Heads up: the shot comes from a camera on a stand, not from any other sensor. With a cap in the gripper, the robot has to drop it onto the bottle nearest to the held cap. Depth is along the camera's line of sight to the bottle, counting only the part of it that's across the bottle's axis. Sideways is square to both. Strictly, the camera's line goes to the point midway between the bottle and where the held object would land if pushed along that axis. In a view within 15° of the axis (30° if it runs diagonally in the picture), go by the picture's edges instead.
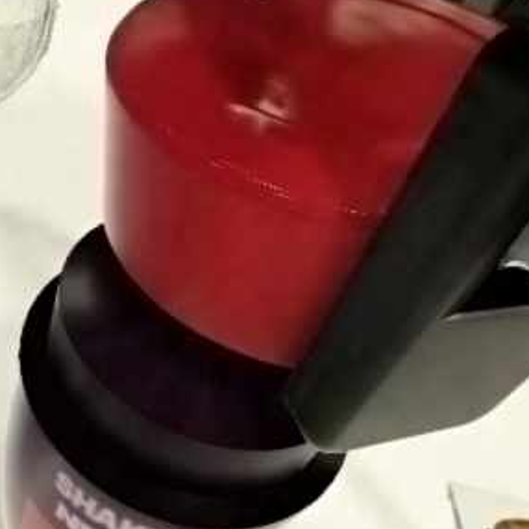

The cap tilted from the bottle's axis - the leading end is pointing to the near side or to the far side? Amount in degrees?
8 deg to the far side

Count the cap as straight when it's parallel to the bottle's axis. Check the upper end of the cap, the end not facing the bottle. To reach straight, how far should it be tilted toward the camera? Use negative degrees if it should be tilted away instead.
-8°

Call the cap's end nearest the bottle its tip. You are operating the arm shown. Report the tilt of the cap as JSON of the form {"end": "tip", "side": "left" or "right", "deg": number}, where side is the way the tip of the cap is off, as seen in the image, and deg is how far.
{"end": "tip", "side": "right", "deg": 7}

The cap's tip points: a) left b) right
b

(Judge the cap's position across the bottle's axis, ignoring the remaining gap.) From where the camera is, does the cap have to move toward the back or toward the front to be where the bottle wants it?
front

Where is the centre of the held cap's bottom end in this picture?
(297, 209)

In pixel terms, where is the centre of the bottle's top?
(215, 307)

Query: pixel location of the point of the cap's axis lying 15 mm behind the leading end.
(334, 103)

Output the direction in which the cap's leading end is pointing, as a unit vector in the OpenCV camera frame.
[-0.06, 0.68, 0.73]

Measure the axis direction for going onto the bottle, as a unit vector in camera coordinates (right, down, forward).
[-0.23, 0.71, 0.66]

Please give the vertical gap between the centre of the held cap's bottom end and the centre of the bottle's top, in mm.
14

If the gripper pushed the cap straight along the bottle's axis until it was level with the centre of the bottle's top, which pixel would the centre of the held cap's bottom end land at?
(257, 287)

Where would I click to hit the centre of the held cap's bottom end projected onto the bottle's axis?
(253, 226)
